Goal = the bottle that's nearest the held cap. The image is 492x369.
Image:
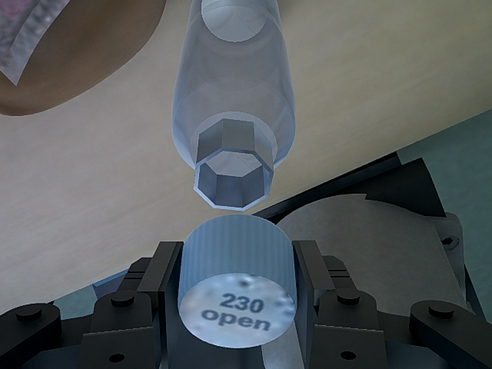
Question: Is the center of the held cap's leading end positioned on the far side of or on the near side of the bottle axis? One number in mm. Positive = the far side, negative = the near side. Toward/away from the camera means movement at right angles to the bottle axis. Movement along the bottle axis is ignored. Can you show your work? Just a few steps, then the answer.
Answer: Leading end at (238, 254), bottle at (233, 180)
Gap along the axis ≈ 30.4 mm
Pushed straight on, it lands at (237, 192)
Its miss has a component of 11.5 px to the far side
Scale that way ≈ 2.26 px/mm
Offset = 11.5 / 2.26 = 5.1 mm
Final answer: 5.1
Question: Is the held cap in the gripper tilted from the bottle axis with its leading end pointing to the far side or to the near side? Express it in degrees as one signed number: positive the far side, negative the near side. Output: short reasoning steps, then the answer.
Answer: Leading end at (238, 254)
20 mm back along its center line: (237, 306)
If it were straight, that would be at (238, 307)
The difference has a component of 0.9 px to the near side
At about 2.34 px/mm, that's 0.9 / 2.34 = 0.4 mm
Its rear end leans asin(0.4 / 20) = 1° that way, so its leading end points to the far side
Final answer: 1
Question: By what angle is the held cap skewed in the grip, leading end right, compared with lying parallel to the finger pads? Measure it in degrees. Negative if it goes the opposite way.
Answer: 0
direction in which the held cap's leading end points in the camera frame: [0.00, -0.60, 0.80]
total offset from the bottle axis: 5.3 mm
